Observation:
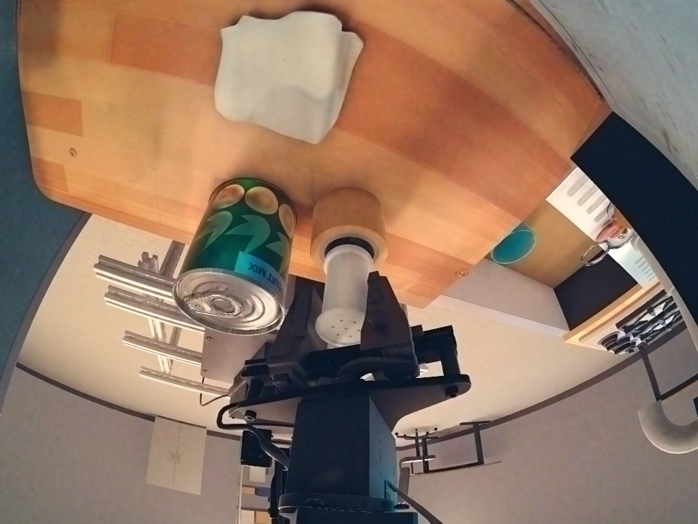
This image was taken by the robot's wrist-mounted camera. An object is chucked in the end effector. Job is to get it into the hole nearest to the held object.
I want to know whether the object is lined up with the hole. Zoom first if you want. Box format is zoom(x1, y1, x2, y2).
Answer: zoom(280, 210, 440, 370)
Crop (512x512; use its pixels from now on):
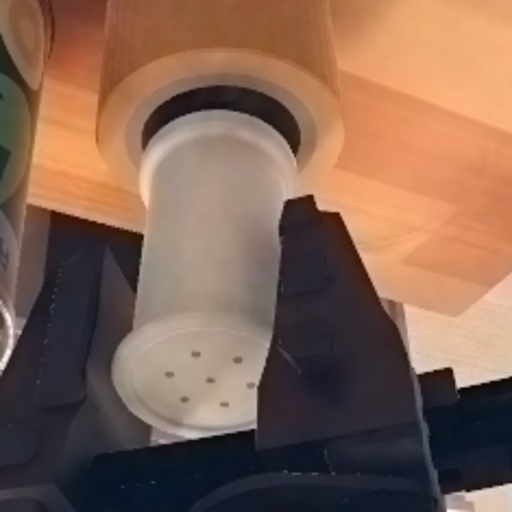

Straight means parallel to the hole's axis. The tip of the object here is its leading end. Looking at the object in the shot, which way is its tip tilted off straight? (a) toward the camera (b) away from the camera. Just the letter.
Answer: b

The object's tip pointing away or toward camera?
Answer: away

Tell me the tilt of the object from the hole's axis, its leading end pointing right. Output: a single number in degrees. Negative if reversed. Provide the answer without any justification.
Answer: 2

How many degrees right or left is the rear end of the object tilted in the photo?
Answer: 2° left.

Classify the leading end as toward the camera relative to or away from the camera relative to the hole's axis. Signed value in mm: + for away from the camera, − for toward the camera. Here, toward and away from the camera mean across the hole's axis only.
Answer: 2
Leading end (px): (218, 171)
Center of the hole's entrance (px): (220, 141)
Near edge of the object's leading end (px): (217, 107)
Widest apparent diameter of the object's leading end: 156 px
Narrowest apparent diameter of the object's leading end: 122 px
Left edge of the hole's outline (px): (141, 143)
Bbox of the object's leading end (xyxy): [140, 107, 296, 230]
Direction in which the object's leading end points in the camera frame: [0.02, -0.62, 0.79]
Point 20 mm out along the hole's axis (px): (222, 226)
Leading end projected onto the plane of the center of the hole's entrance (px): (218, 149)
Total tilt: 12 degrees
